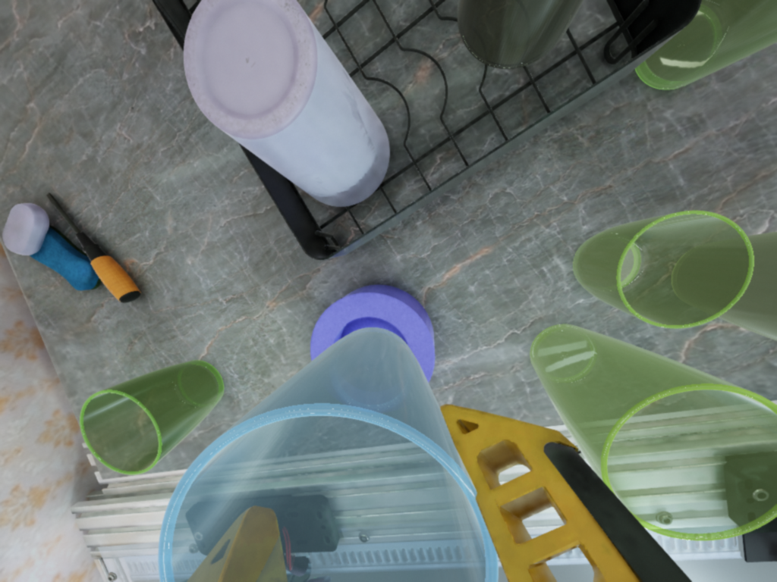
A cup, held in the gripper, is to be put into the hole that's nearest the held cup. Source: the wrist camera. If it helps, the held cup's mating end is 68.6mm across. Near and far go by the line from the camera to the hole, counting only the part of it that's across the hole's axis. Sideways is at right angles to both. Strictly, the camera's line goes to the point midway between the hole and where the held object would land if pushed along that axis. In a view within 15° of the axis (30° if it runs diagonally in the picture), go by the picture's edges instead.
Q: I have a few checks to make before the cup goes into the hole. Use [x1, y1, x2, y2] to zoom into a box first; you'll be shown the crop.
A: [50, 102, 530, 582]
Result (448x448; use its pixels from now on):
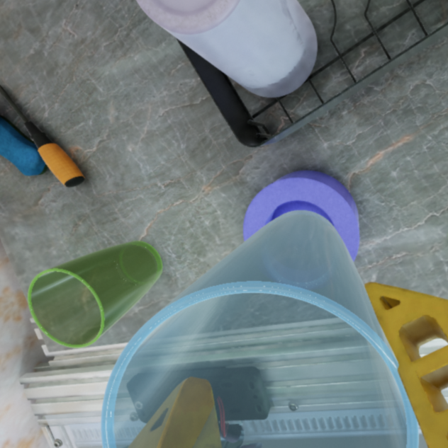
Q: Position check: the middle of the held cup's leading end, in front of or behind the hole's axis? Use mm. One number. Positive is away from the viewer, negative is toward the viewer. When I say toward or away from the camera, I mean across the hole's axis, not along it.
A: -9
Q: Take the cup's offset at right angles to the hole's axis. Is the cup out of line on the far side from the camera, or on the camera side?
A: On the camera side, 9 mm.
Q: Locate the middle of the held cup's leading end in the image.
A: (301, 249)
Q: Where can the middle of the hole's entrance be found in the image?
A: (299, 236)
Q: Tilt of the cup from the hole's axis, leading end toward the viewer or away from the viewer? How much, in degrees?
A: Away, 8°
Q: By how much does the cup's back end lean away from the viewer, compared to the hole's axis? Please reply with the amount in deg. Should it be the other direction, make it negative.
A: -8
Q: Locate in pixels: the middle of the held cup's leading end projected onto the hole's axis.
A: (289, 254)
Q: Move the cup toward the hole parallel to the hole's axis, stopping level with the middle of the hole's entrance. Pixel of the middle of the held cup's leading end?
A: (309, 231)
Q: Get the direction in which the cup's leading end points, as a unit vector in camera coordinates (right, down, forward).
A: [0.02, -0.07, 1.00]
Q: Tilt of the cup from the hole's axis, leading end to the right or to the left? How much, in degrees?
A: Left, 4°
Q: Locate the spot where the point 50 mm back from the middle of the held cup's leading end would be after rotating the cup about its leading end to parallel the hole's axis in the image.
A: (285, 285)
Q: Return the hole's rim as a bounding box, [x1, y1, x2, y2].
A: [263, 200, 336, 270]
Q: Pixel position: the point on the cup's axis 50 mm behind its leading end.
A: (294, 278)
